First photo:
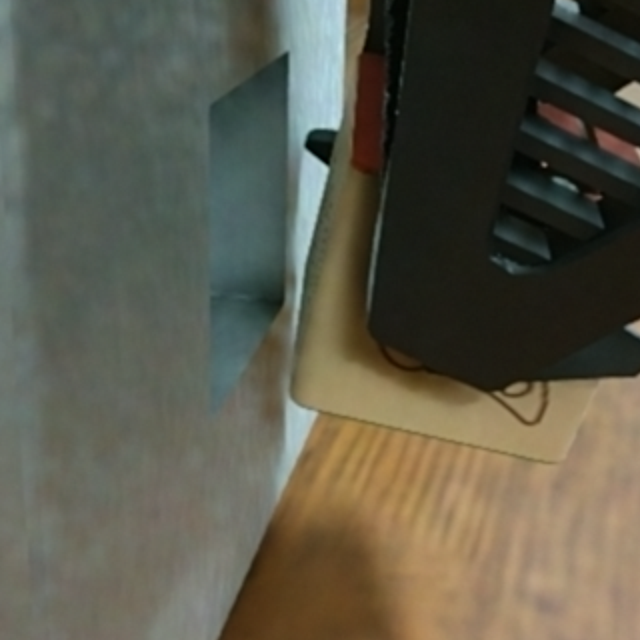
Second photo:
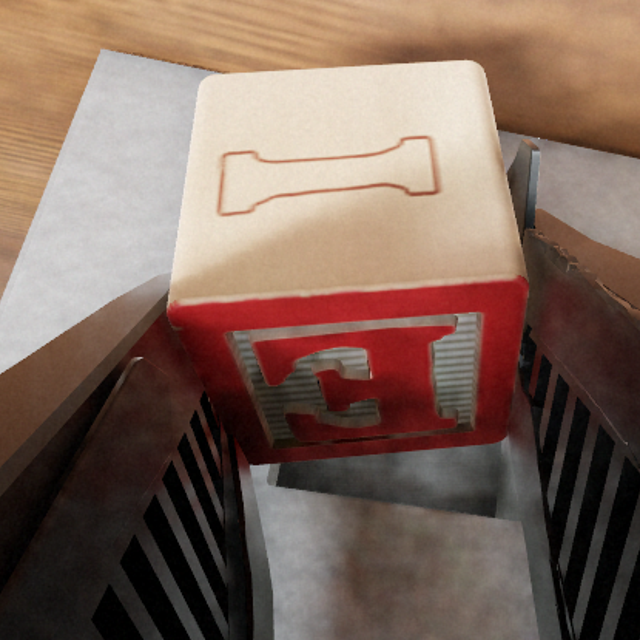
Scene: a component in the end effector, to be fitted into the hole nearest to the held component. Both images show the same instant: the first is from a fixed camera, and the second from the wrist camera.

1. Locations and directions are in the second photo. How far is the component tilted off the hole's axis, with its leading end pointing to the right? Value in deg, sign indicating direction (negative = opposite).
+12
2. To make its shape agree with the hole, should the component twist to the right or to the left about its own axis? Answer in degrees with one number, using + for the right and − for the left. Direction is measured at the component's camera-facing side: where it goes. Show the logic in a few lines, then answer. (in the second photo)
Across its leading end, its midline runs from (248, 356) to (489, 336)
Matched to the hole, that would run from (251, 336) to (490, 355)
So it's rolled about 11° to the right
Answer: -11
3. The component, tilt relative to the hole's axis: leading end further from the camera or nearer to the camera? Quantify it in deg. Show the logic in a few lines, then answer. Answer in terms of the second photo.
Leading end at (370, 346)
20 mm back along its center line: (354, 236)
If it were straight, that would be at (386, 272)
The difference has a component of 28.3 px further from the camera
At about 8.7 px/mm, that's 28.3 / 8.7 = 3.3 mm
Its tail end leans asin(3.3 / 20) = 9° that way, so its leading end points nearer to the camera
Answer: 9° nearer
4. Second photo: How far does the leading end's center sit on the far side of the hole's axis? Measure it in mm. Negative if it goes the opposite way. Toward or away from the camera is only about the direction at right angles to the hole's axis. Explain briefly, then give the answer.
The second photo: leading end at (370, 346), hole at (414, 381)
The first photo: leading end at (323, 219), hole at (253, 221)
Let g be the gap along the axis, d the offset away from the second photo's camera, and s the offset to the right in the second photo
s ≈ -6.7 mm
In the second photo it looks 2.0 mm out along the axis: 0.35 g + 0.93 d + 0.09 s = 2.0
In the first photo it looks 7.7 mm out along the axis: 0.97 g + 0.05 d - 0.24 s = 7.7
Solving: g = 6.3 mm, d = 0.4 mm
Answer: +0.4
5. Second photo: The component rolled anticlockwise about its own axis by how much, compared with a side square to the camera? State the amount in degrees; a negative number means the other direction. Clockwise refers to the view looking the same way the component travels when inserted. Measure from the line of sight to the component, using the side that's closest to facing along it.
-4
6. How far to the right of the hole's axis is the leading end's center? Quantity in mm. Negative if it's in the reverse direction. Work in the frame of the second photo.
-6.7
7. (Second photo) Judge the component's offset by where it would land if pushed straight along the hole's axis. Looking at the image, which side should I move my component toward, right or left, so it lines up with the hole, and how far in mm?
Right, 6.7 mm
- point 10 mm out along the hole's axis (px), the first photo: (346, 229)
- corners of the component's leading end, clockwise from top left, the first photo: (357, 47), (349, 164), (286, 406), (304, 259)
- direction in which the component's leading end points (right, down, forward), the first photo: [-0.97, -0.21, 0.09]
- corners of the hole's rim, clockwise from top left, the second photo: (314, 254), (539, 295), (524, 522), (265, 484)
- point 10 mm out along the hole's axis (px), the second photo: (425, 354)
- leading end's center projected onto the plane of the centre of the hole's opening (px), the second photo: (366, 364)
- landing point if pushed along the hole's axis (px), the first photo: (268, 215)
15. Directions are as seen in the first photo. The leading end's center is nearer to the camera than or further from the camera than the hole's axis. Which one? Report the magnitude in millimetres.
6.6 mm further
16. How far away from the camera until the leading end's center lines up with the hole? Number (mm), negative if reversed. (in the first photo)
-6.6
